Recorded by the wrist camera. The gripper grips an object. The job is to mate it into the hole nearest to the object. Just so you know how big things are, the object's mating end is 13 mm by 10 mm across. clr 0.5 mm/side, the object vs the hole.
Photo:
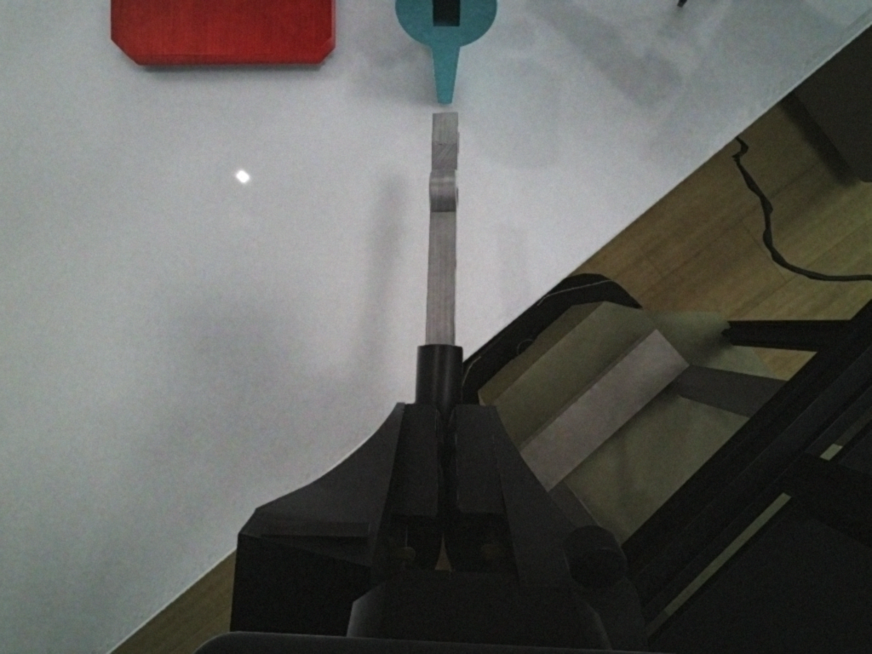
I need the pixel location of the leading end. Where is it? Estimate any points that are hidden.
(446, 123)
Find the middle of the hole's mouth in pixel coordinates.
(446, 12)
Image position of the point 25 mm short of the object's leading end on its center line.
(445, 178)
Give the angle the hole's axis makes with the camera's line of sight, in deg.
51
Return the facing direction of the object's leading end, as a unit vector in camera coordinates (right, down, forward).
[0.03, -0.98, 0.21]
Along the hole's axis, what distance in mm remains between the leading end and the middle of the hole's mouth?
40.9 mm
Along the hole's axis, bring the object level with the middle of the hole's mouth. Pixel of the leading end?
(448, 23)
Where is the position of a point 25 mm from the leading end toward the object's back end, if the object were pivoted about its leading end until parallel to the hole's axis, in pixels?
(445, 184)
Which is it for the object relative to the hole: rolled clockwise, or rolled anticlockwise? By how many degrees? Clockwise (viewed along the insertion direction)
6° anticlockwise
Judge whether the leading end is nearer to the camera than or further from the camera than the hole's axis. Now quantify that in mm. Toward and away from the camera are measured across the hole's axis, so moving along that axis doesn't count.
5.7 mm further
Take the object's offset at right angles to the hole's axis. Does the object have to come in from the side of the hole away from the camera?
Yes
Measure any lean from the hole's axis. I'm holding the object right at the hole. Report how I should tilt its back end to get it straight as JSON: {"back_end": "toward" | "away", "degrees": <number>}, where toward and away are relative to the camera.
{"back_end": "away", "degrees": 13}
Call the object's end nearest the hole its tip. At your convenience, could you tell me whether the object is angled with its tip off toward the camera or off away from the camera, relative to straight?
Away
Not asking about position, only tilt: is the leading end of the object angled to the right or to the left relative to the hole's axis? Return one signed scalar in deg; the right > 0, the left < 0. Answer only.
1
